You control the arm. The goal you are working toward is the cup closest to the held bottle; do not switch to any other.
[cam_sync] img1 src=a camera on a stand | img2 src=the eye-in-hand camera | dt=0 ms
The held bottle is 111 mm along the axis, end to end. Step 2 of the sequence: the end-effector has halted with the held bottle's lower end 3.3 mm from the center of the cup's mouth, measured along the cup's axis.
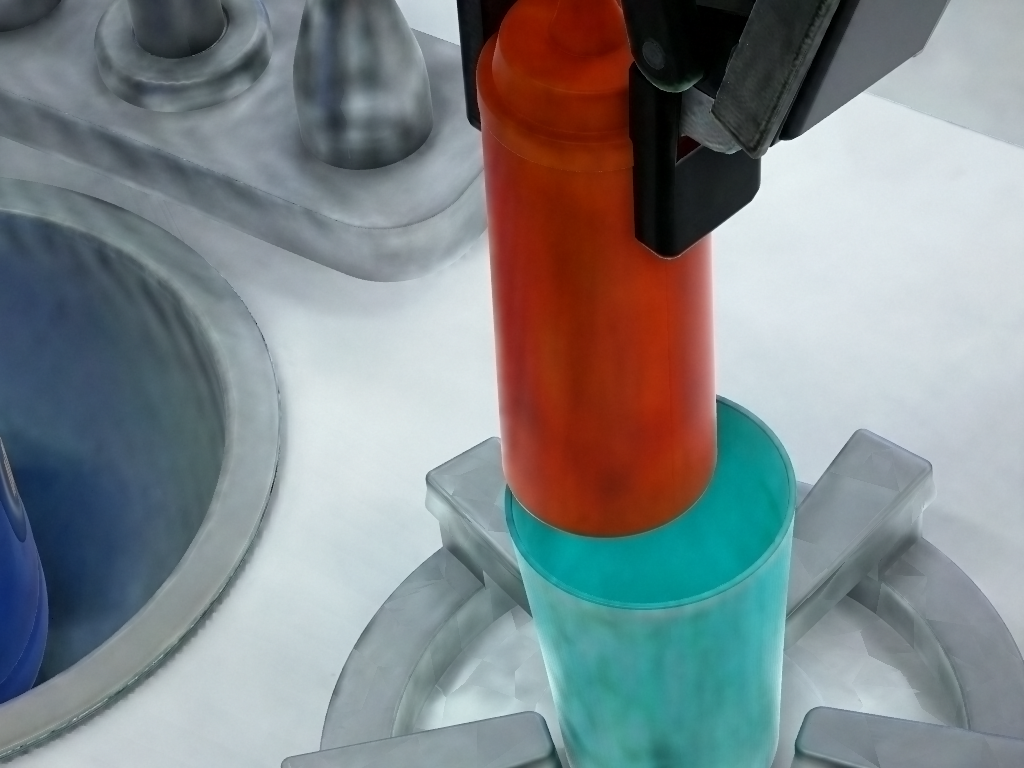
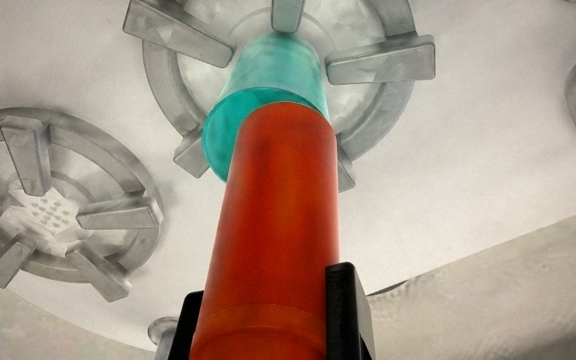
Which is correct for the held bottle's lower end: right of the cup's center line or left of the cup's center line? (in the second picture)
right
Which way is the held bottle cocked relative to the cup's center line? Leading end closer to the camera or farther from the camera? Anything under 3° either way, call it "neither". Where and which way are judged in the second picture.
neither
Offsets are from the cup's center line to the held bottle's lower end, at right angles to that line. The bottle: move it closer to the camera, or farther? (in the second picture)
Farther
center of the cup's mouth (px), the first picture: [649, 493]
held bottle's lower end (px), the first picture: [609, 460]
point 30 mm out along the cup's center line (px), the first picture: [640, 372]
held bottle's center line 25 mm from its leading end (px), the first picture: [602, 358]
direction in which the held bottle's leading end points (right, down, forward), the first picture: [0.07, 0.67, 0.74]
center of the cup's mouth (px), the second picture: [267, 147]
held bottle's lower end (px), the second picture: [286, 144]
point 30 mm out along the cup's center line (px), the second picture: [259, 199]
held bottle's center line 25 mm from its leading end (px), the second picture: [281, 188]
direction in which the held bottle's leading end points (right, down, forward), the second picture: [0.06, -0.62, 0.78]
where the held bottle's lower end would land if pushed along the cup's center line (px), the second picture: [286, 139]
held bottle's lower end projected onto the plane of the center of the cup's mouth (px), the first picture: [611, 473]
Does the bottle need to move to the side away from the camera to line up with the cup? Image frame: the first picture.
No
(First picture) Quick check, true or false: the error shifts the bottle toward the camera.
False
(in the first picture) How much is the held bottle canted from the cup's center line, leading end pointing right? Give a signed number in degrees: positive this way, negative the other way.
-1
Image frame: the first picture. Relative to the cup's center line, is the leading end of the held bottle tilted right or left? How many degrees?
1° left
